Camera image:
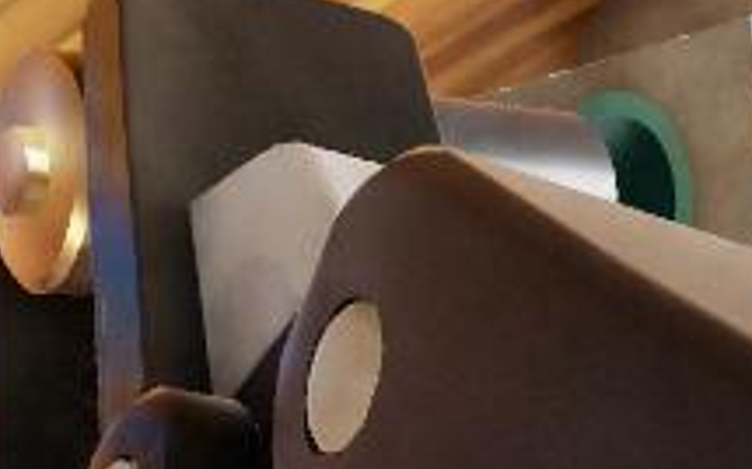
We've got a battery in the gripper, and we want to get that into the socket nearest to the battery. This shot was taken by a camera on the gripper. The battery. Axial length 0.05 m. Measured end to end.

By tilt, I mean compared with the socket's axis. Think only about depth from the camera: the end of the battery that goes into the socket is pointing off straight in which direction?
Toward the camera

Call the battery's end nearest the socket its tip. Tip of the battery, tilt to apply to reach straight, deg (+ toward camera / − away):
-9°

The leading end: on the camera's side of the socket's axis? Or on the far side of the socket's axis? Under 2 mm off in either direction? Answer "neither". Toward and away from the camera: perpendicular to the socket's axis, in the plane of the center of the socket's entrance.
neither

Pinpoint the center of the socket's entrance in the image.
(606, 212)

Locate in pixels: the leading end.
(565, 210)

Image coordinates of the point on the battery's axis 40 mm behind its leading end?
(139, 183)

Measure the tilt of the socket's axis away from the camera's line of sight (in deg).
34 degrees

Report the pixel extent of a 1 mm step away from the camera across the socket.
10.0

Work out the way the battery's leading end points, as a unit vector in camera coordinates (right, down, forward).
[0.81, 0.04, 0.59]

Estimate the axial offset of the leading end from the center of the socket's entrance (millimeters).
6 mm

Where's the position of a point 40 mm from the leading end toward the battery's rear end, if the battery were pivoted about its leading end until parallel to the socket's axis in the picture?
(196, 189)

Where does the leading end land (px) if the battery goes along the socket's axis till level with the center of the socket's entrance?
(610, 212)
